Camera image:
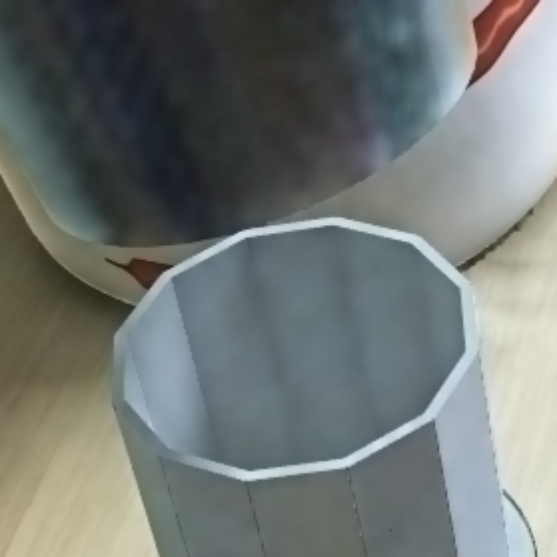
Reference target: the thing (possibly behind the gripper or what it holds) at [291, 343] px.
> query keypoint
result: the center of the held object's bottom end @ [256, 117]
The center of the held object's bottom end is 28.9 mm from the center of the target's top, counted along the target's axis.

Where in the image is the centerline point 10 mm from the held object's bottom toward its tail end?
[223, 30]
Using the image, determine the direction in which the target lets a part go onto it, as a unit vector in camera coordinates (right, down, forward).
[0.17, 0.61, 0.78]
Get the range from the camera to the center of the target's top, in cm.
28.8 cm
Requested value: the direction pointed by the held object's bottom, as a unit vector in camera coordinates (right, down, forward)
[0.33, 0.72, 0.61]
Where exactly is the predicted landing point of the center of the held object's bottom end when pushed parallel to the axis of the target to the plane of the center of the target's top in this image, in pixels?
[301, 324]
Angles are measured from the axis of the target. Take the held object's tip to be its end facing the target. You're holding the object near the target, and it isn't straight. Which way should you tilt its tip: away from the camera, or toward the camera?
away
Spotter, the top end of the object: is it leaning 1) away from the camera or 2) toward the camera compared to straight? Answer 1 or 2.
1
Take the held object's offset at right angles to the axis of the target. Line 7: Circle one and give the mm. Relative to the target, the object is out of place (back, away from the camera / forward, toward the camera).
Back, away from the camera, 2.7 mm
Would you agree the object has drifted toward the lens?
No
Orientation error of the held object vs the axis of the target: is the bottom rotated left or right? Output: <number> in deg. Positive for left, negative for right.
-8
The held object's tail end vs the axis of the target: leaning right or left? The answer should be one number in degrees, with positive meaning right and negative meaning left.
-8
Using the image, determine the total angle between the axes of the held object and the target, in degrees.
14 degrees
